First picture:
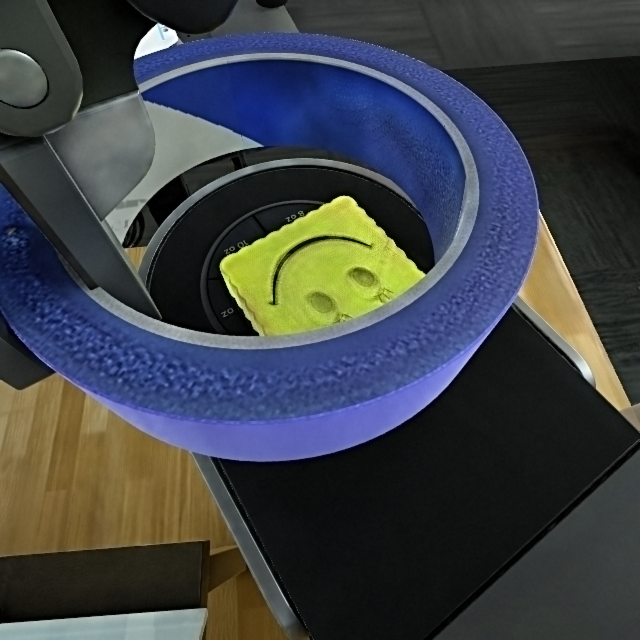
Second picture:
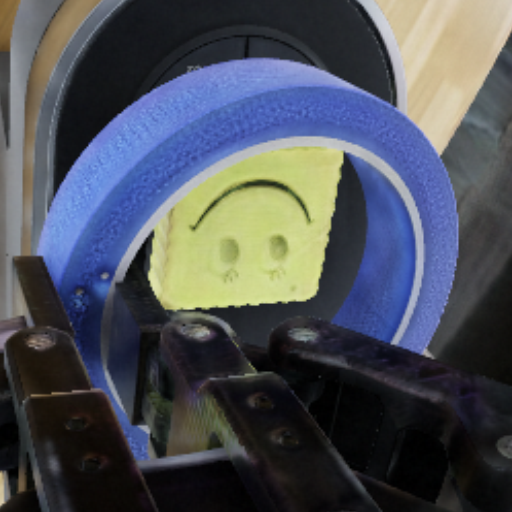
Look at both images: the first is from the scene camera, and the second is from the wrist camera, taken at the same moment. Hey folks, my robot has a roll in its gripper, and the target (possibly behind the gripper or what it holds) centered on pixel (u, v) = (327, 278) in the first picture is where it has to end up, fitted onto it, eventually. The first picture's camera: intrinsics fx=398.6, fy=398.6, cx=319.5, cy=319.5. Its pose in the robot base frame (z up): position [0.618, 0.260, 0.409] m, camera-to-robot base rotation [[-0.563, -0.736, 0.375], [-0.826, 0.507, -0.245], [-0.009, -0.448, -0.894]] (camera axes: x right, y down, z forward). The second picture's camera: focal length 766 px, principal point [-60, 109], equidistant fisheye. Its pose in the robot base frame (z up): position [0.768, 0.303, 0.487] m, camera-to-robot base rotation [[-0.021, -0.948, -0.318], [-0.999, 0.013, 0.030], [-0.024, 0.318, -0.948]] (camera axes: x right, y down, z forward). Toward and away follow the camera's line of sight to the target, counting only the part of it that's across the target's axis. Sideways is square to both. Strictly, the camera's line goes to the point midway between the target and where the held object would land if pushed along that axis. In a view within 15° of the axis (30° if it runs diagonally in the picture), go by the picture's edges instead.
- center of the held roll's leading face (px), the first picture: [277, 245]
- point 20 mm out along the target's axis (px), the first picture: [328, 236]
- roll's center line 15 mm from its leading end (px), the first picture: [271, 198]
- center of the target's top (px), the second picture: [252, 231]
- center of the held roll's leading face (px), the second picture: [236, 262]
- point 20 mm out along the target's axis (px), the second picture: [277, 267]
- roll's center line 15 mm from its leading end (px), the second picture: [259, 291]
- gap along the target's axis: 22.1 mm
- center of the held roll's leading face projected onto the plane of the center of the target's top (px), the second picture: [211, 223]
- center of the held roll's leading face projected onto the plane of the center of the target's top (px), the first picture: [285, 291]
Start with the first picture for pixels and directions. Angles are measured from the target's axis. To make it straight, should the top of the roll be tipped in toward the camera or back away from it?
It should be tipped 3.7 degrees in toward the camera.
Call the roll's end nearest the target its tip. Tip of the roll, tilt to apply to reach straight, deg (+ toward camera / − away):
-3.7°
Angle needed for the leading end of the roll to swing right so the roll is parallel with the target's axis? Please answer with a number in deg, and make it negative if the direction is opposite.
1.2
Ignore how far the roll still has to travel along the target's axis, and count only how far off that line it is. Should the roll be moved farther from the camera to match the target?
Yes
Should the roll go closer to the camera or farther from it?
Farther
